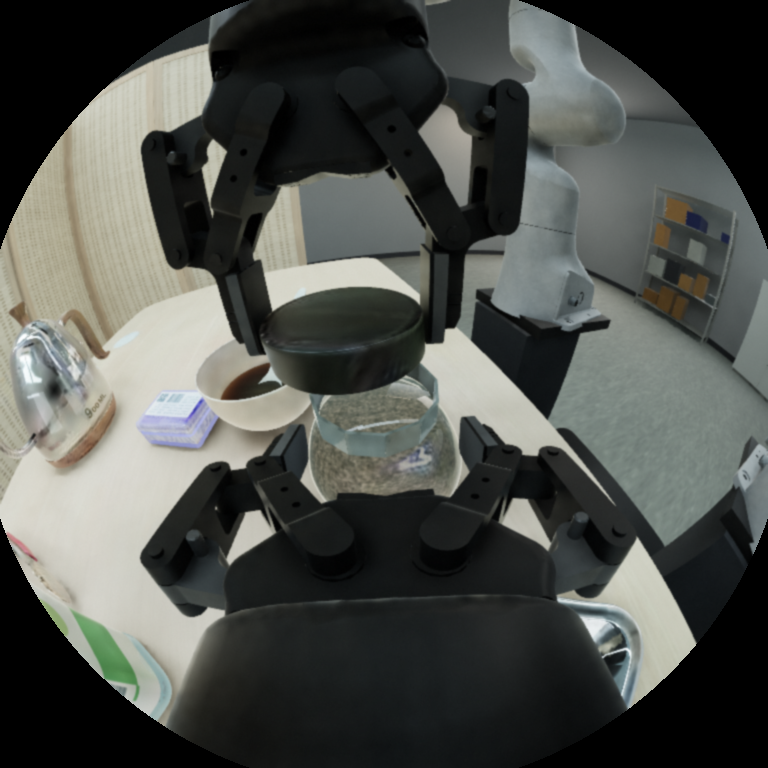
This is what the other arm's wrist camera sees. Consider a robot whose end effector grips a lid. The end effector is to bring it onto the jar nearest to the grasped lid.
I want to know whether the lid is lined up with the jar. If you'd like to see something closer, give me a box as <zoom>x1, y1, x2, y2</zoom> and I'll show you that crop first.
<zoom>240, 240, 500, 500</zoom>
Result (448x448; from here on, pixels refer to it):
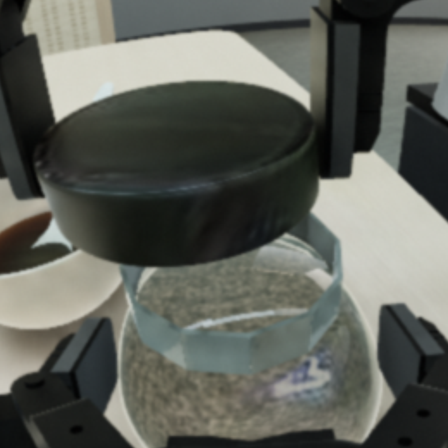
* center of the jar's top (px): (231, 253)
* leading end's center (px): (184, 183)
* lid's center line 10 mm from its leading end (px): (180, 148)
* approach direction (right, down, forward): [0.04, 0.80, 0.60]
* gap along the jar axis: 20.8 mm
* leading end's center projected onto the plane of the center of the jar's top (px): (192, 249)

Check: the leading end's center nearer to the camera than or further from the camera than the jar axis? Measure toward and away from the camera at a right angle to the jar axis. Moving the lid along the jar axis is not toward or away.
further

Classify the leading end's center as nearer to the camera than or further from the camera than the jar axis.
further

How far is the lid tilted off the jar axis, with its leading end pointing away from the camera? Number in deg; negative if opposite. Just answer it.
0.0
